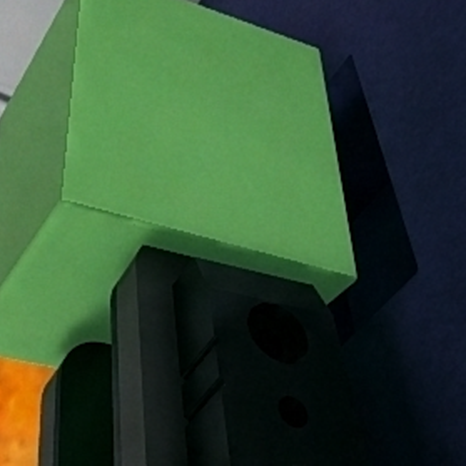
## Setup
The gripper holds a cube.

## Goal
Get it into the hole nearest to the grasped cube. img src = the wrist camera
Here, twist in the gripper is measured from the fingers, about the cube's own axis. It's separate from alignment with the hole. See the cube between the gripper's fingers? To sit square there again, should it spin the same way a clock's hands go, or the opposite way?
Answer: It should spin the opposite way to a clock's hands, by 6°.

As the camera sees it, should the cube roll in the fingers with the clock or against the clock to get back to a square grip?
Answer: against the clock

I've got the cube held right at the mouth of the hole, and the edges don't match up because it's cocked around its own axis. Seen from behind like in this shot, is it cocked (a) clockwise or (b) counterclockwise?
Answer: a

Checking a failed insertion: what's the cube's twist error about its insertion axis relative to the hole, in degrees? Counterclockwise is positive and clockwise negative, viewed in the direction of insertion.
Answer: -7°

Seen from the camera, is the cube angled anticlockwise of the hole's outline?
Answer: No

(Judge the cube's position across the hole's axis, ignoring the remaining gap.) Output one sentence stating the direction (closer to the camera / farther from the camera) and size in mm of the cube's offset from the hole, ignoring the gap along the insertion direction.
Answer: The cube is 1 mm farther from the camera.

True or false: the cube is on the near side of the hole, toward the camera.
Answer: False

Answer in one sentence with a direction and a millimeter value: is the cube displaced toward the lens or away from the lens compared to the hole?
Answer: It is displaced 1 mm away from the lens.
